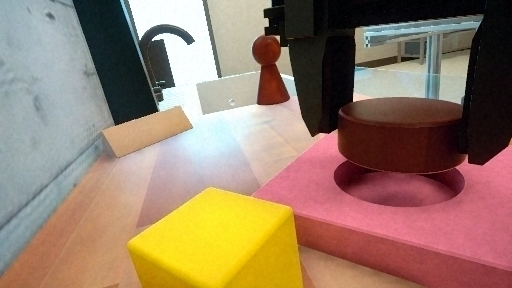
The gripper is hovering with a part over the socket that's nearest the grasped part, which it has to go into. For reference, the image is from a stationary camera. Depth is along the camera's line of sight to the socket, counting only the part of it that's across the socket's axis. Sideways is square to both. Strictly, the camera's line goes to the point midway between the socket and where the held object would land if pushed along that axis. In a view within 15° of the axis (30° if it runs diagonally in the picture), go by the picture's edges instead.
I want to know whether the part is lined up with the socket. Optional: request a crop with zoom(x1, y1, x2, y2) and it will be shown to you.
zoom(280, 58, 510, 288)
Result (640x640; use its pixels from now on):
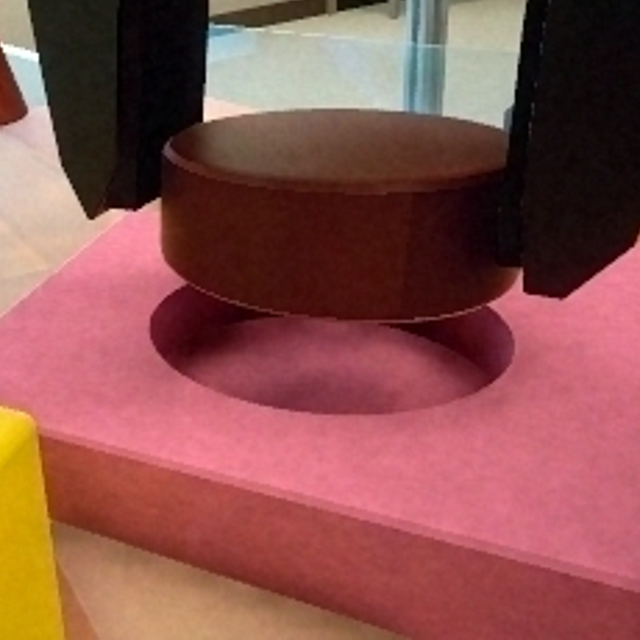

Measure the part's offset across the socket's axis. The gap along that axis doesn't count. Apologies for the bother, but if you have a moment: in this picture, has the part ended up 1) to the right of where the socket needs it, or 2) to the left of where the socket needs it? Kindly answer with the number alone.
1

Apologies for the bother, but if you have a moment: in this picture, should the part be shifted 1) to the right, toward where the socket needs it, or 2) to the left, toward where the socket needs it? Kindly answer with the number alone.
2

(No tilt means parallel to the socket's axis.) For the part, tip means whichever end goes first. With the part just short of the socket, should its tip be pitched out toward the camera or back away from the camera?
Back away from the camera

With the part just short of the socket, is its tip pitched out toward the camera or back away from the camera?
Out toward the camera

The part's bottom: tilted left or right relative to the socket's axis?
left

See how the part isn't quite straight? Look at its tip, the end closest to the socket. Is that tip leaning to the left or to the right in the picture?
Left
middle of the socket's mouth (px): (315, 323)
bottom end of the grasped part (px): (324, 260)
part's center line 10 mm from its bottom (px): (329, 188)
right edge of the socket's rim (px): (512, 333)
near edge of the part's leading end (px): (325, 327)
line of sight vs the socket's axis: 63 degrees
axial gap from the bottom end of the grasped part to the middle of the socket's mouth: 9 mm
